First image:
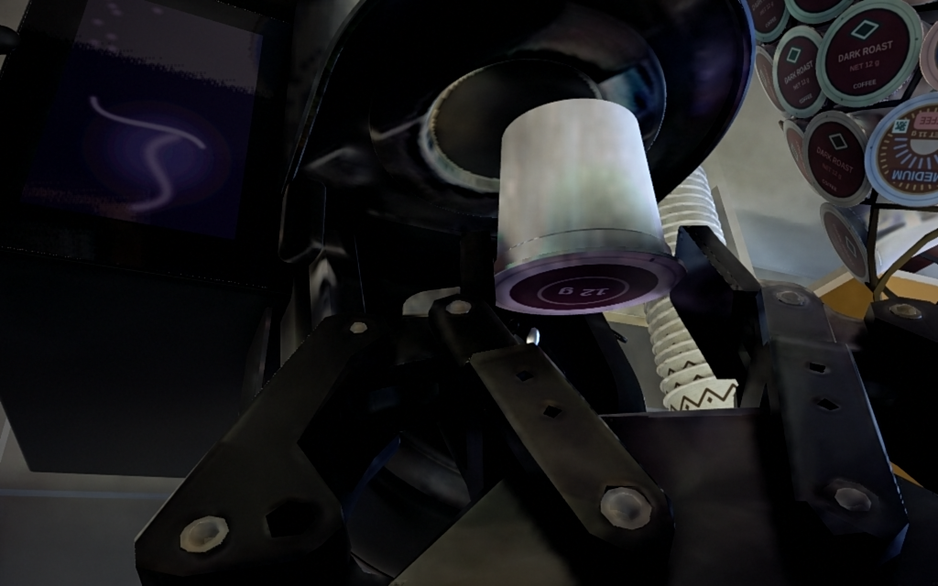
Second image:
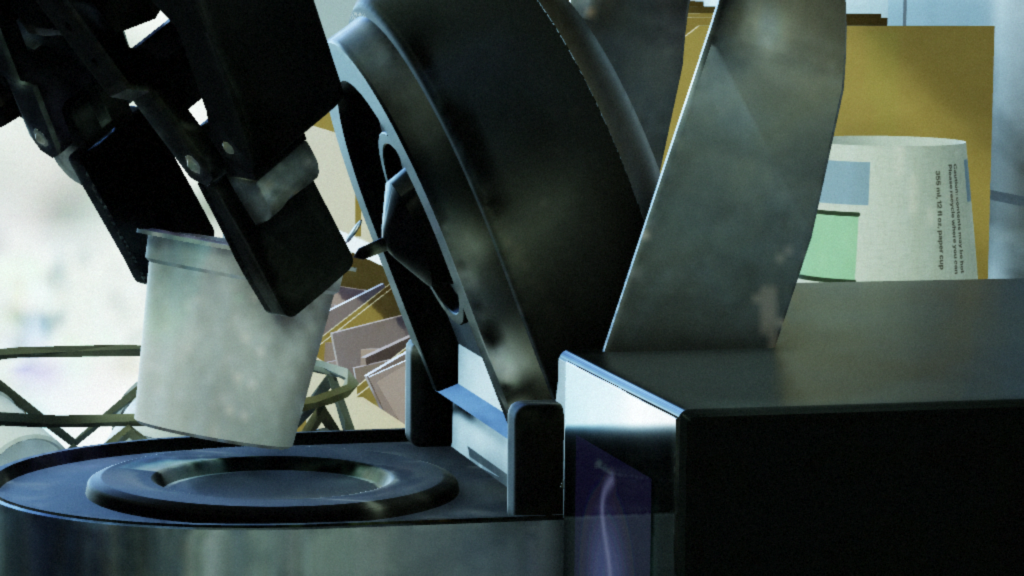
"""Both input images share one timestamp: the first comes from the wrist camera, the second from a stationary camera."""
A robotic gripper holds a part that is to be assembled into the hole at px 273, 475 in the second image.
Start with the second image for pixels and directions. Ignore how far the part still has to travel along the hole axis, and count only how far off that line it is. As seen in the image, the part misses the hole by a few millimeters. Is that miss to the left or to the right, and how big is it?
To the left, 13.8 mm

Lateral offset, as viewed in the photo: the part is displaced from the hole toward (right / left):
Left

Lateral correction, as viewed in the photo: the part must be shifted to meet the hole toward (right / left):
Right

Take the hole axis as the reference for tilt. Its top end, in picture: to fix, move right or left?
left

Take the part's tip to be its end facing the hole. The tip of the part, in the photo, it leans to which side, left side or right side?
left

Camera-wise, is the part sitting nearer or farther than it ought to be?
farther

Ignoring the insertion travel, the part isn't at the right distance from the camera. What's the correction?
Bring it closer to the camera.

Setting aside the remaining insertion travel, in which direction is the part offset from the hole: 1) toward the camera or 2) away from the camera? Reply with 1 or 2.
2

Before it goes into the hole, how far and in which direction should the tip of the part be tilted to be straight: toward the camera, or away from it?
5.4° away from the camera

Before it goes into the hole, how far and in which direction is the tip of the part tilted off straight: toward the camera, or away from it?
5.4° toward the camera
